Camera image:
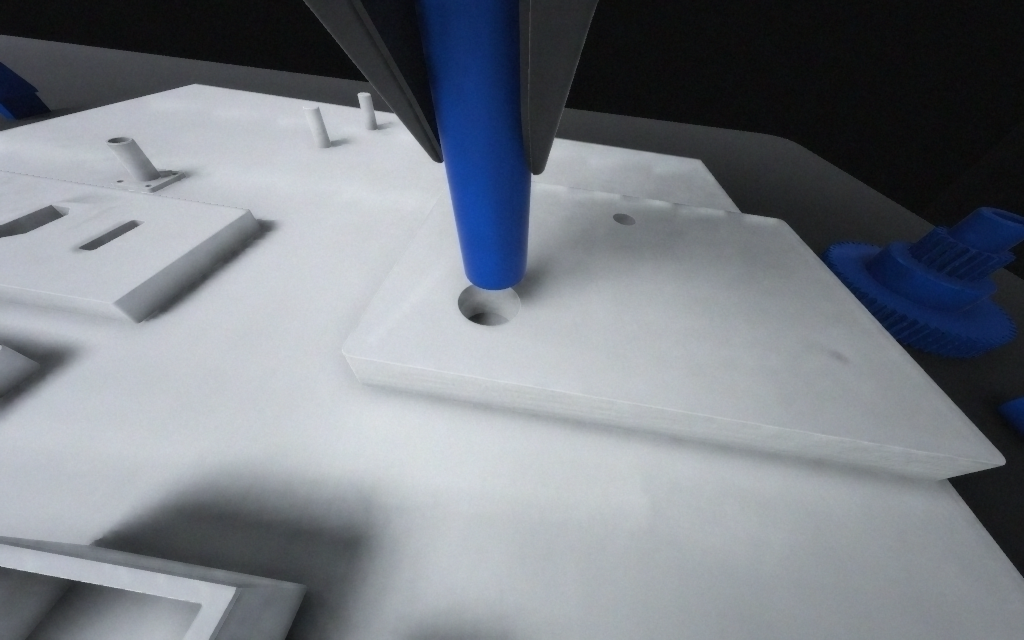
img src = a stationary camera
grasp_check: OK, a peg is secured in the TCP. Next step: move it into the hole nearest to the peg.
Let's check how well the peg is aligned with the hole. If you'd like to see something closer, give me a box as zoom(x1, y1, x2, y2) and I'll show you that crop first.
zoom(190, 0, 740, 550)
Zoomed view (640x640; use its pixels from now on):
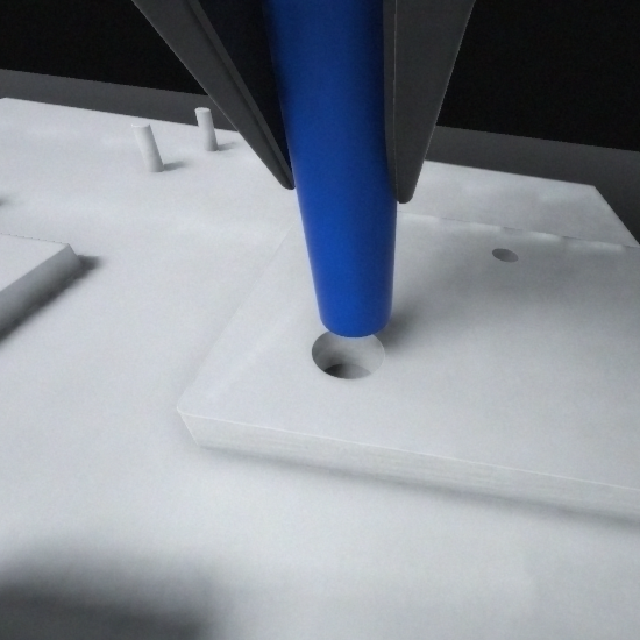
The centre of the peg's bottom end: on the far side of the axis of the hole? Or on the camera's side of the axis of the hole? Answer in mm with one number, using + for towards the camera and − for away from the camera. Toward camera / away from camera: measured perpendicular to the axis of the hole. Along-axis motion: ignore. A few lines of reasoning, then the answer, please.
Leading end at (355, 312), hole at (348, 351)
Gap along the axis ≈ 10.6 mm
Pushed straight in, it lands at (353, 346)
Its miss has a component of 4.6 px away from the camera
Scale that way ≈ 2.93 px/mm
Offset = 4.6 / 2.93 = 1.6 mm
So: -1.6
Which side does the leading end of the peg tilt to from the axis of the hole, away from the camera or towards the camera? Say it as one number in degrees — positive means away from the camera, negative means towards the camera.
+6
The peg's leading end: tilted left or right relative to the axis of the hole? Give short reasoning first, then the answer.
Leading end at (355, 312)
30 mm back along its center line: (346, 166)
If it were straight, that would be at (365, 159)
The difference has a component of 19.1 px left
At about 6.6 px/mm, that's 19.1 / 6.6 = 2.9 mm
Its back end leans asin(2.9 / 30) = 6° that way, so its leading end points right
So: right
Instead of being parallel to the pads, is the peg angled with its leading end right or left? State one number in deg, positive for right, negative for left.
+1
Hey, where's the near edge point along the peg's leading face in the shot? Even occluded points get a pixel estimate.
(354, 339)
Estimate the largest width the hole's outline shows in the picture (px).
72 px
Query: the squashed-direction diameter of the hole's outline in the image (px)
50 px
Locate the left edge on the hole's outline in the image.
(312, 348)
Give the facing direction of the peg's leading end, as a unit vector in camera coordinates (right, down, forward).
[0.00, 0.58, 0.81]
